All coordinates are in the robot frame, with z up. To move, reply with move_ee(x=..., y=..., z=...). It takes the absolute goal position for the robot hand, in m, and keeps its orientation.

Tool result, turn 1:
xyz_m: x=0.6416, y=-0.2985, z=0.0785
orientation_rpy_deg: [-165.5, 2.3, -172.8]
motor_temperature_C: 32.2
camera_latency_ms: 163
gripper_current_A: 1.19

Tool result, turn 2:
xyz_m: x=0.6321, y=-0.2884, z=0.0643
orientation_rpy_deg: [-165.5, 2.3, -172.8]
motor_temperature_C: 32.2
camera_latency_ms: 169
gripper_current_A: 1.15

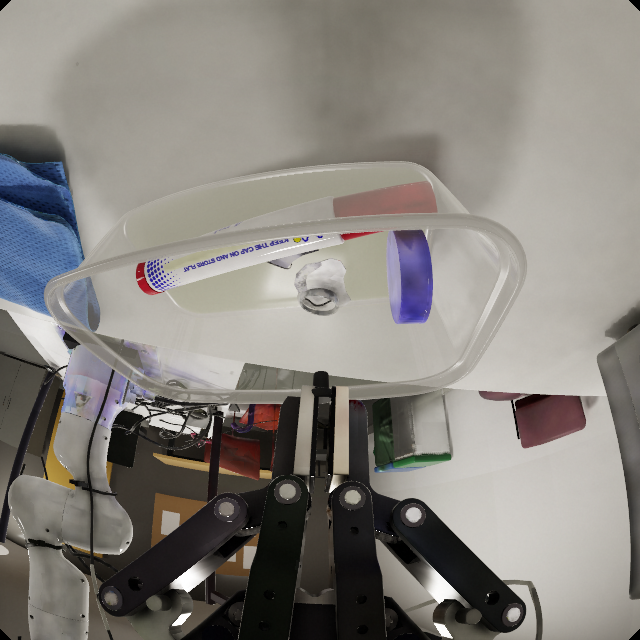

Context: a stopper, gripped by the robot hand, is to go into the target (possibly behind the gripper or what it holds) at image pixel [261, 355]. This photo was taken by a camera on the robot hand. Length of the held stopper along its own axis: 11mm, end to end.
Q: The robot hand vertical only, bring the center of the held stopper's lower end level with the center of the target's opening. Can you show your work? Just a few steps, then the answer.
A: Now at x=0.6321, y=-0.2884, z=0.0643
Move by x=0.0000, y=0.0000, z=-0.0026
x: 0.6321 + 0.0000 = 0.6321
y: -0.2884 + 0.0000 = -0.2884
z: 0.0643 - 0.0026 = 0.0617
So: move_ee(x=0.6321, y=-0.2884, z=0.0617)
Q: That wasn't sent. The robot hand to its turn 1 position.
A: move_ee(x=0.6416, y=-0.2985, z=0.0785)
